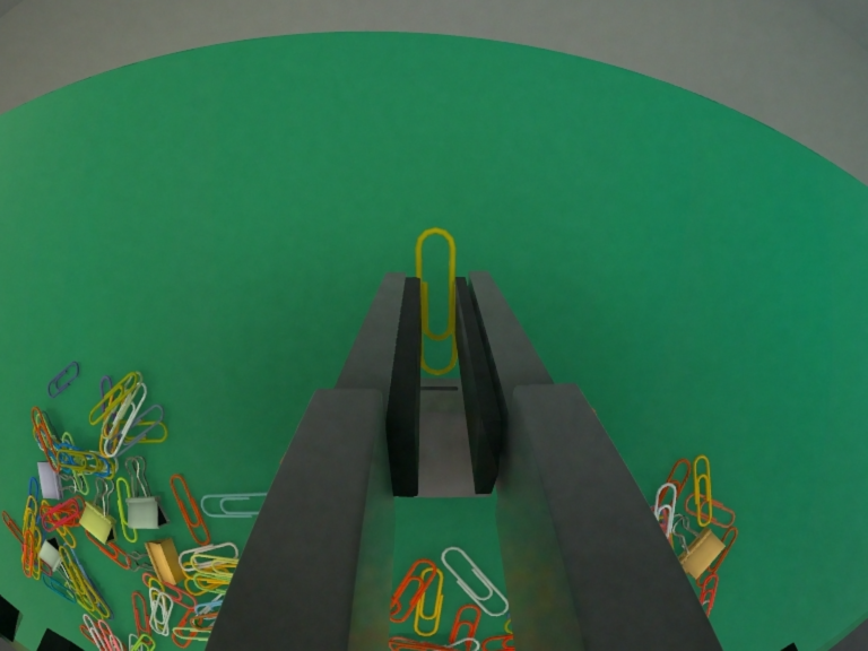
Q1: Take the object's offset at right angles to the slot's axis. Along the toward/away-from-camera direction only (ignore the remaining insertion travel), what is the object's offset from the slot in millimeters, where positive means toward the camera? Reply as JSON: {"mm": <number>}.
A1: {"mm": 2.8}
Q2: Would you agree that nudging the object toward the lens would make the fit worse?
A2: Yes
